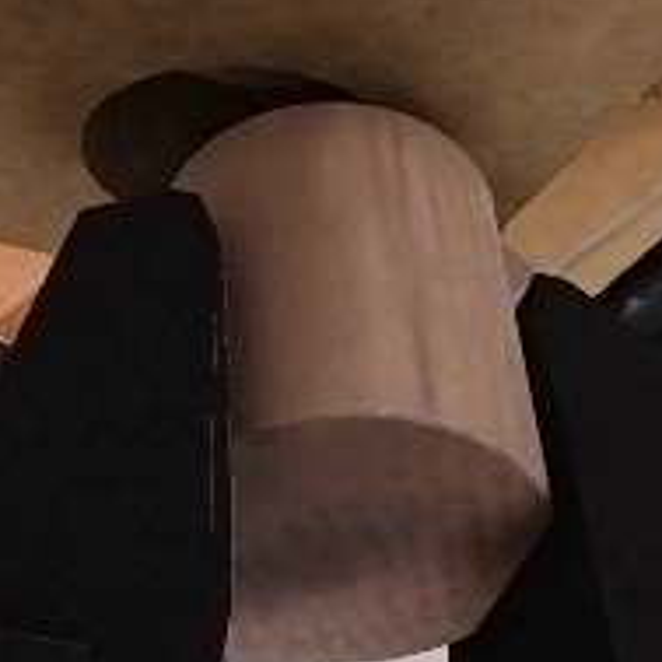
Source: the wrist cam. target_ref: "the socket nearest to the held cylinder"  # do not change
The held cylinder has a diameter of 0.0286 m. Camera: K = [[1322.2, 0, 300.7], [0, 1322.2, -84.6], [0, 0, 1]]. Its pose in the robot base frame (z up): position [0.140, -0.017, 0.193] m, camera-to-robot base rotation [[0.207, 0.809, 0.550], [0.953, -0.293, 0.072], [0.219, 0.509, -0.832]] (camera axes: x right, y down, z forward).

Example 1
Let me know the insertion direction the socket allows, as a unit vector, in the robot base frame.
[-0.23, 0.31, -0.92]

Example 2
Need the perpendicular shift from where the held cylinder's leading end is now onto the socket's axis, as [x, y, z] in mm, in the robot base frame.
[-1.4, -7.4, -2.1]

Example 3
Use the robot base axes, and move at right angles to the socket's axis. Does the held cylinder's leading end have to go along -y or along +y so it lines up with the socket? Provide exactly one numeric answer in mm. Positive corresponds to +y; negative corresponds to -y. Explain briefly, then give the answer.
Move right ≈ -7.8 mm, along [0.26, 0.93, 0.25]
Move farther from the camera ≈ 0.6 mm, along [0.94, -0.18, -0.29]
y: -7.8 × 0.93 + 0.6 × -0.18 = -7.4 mm
Answer: -7.4

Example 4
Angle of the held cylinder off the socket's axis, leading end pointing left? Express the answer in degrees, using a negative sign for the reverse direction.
3

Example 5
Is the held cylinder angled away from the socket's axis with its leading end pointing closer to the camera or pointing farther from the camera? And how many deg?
16 degrees farther

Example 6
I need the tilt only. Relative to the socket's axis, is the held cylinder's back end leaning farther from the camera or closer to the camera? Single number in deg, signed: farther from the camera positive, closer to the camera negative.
-16

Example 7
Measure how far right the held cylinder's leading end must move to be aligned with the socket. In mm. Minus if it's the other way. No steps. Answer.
-7.8

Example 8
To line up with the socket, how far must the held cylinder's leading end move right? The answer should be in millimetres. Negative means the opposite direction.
-7.8

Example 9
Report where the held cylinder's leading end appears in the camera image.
(327, 227)

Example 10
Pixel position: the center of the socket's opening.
(243, 160)

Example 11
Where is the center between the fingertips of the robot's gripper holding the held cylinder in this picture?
(334, 330)

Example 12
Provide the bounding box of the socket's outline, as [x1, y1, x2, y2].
[79, 65, 406, 240]

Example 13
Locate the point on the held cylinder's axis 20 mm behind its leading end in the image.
(337, 424)

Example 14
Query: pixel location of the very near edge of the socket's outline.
(245, 65)

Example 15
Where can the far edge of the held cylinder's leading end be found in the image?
(320, 339)

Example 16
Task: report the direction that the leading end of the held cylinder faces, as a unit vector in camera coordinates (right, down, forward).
[-0.02, -0.53, 0.85]

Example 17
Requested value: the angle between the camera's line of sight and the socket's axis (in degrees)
59

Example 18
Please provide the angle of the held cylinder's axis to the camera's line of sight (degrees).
45

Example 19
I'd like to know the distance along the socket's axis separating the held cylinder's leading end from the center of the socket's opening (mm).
6.5

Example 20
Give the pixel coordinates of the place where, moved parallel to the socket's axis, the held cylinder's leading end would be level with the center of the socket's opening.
(330, 162)

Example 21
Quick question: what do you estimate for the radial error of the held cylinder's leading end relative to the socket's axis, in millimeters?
7.8
